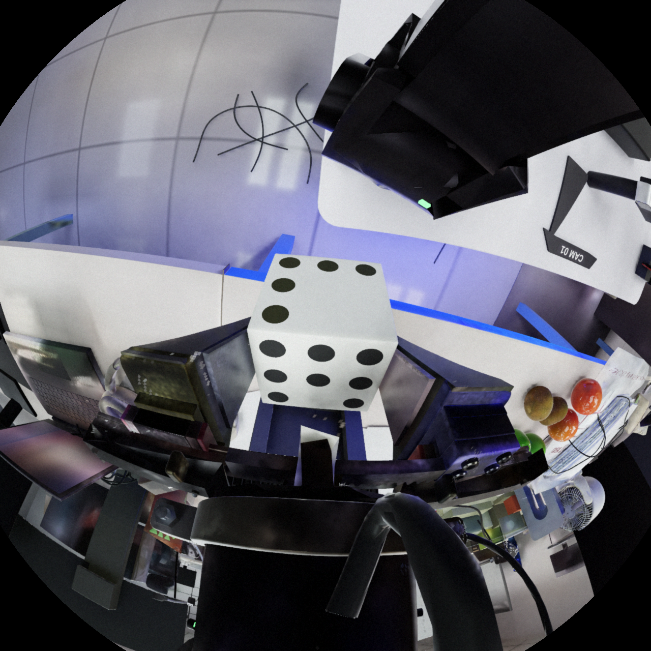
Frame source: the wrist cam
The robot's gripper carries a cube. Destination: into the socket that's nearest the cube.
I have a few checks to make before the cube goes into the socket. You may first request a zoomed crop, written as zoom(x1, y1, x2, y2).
zoom(80, 200, 440, 560)
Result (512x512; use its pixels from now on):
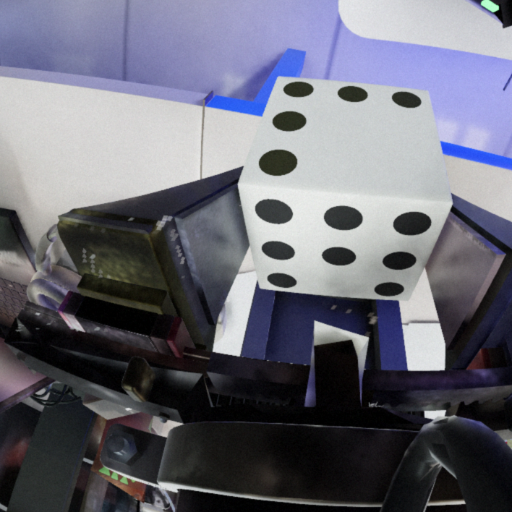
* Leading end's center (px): [338, 236]
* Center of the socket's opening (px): [325, 326]
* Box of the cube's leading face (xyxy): [258, 182, 409, 302]
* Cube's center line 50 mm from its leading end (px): [348, 145]
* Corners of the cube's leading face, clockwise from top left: [282, 182], [402, 192], [409, 302], [258, 289]
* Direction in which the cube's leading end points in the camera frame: [-0.08, 0.71, 0.70]
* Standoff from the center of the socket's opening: 76 mm
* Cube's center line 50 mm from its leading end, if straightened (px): [368, 130]
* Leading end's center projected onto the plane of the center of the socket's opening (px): [310, 336]
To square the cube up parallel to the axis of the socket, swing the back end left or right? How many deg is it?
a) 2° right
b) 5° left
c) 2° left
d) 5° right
d
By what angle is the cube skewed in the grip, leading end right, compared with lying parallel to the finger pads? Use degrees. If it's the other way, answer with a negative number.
0
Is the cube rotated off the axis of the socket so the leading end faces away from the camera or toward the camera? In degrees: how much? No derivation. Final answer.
Away, 15°
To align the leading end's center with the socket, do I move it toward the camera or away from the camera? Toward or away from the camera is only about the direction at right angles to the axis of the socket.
Away
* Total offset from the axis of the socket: 12 mm
